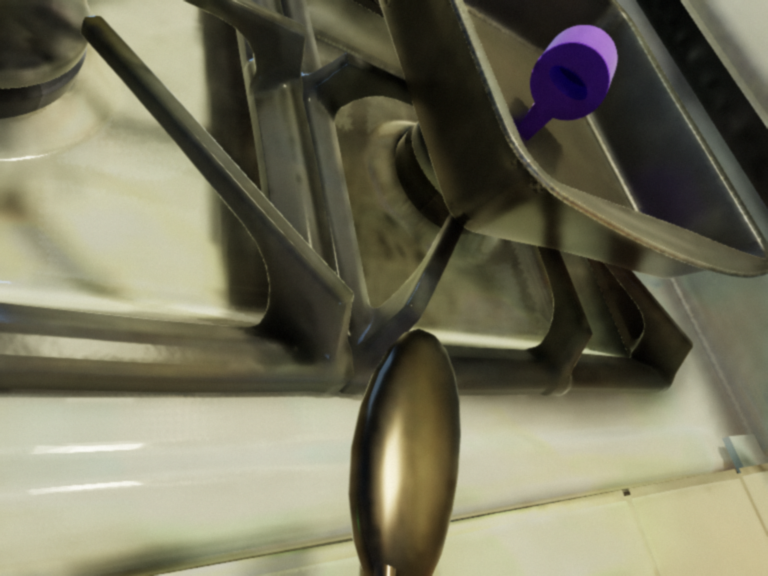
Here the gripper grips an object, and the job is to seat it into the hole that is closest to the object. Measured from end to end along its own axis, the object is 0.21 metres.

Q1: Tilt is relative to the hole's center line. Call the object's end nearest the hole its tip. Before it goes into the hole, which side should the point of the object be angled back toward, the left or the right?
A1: It should be angled back toward the right.
